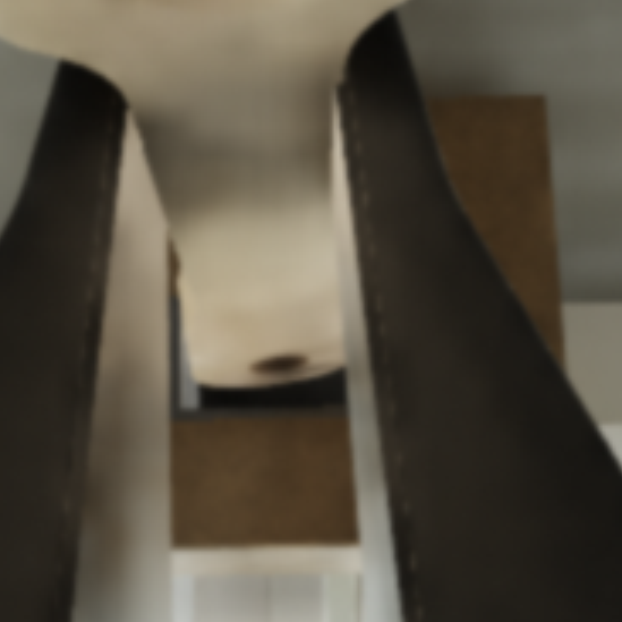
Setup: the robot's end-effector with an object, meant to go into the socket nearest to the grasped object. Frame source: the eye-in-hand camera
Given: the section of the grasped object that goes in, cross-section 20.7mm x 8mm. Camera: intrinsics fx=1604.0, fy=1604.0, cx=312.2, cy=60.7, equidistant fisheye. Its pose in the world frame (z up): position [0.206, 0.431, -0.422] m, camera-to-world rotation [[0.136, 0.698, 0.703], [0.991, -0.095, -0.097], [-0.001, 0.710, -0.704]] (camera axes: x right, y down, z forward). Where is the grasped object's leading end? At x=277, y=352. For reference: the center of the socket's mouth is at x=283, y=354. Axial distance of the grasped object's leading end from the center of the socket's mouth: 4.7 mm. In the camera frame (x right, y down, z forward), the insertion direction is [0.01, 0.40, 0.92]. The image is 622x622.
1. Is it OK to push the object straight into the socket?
No. Turn the object 8° clockwise, as seen from its back end. Then guide it straight in.

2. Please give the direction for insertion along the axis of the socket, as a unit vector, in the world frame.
[0.92, -0.12, -0.36]

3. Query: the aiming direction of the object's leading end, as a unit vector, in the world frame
[0.93, -0.11, -0.36]

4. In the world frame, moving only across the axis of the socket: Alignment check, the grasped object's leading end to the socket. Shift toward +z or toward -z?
-z
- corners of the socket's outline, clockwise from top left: x=180, y=305, x=385, y=300, x=389, y=404, x=180, y=408
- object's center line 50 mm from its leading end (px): x=255, y=228
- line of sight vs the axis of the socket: 13°
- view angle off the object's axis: 14°
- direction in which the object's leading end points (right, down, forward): [0.02, 0.41, 0.91]
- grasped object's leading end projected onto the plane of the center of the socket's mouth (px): x=278, y=360
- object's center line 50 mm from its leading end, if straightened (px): x=261, y=232
